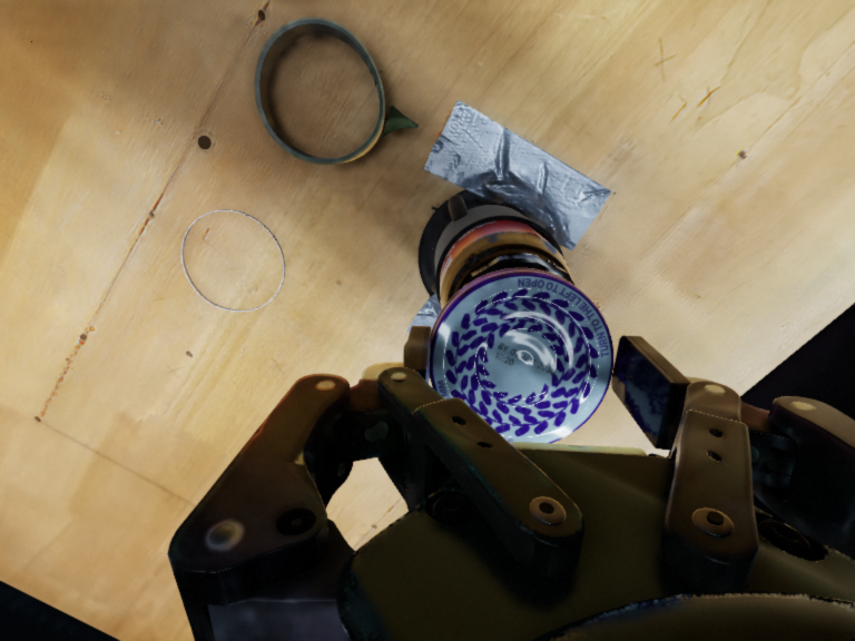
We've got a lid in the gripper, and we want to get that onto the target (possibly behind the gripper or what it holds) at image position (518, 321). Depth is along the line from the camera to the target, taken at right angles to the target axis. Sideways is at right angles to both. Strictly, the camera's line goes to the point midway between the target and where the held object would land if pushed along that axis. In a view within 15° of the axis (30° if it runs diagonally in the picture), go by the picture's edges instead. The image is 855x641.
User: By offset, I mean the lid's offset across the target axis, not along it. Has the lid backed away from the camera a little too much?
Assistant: No
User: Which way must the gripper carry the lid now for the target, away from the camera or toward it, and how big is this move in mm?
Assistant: Away from the camera, 4.1 mm.
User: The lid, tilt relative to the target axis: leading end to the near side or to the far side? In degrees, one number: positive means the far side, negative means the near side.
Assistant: 8
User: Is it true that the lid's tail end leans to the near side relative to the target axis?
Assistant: yes
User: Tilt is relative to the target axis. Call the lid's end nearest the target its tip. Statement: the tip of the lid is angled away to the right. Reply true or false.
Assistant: false
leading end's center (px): (516, 357)
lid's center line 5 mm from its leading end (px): (519, 361)
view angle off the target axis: 22°
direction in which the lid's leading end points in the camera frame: [0.02, -0.18, 0.98]
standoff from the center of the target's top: 4.25 cm
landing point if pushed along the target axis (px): (502, 318)
